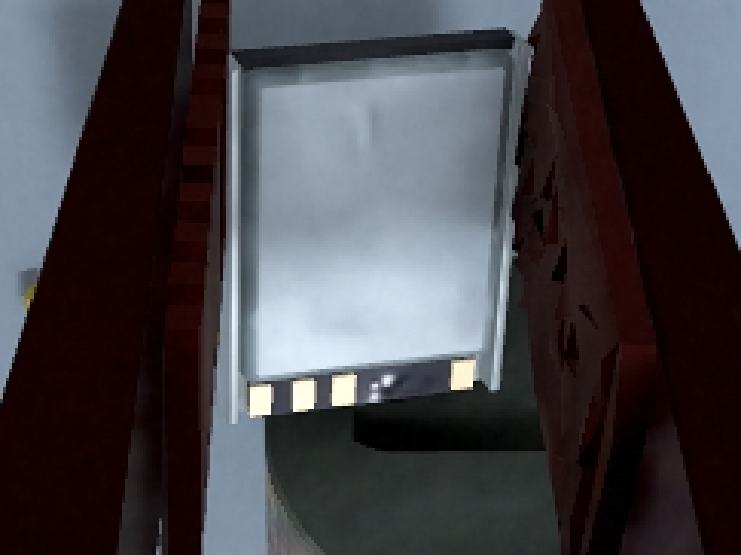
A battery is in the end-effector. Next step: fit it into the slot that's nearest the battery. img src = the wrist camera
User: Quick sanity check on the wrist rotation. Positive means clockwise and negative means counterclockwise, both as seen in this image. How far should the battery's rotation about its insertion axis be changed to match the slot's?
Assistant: 15°

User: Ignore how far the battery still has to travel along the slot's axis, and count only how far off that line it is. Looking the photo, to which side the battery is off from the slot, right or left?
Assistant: Left

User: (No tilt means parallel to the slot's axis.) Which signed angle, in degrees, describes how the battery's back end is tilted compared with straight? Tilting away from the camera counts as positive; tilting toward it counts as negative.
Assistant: +22°

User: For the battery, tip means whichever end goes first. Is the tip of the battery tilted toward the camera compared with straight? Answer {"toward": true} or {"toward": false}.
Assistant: {"toward": true}

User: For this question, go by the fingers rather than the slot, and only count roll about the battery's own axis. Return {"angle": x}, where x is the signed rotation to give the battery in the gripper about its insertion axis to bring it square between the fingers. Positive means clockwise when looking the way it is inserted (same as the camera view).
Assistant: {"angle": 16}

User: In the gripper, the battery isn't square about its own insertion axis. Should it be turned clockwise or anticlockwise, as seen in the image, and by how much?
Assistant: clockwise, 16°

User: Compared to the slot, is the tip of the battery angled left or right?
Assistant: Right.

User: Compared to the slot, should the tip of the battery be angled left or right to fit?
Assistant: Left.

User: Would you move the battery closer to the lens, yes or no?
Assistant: No
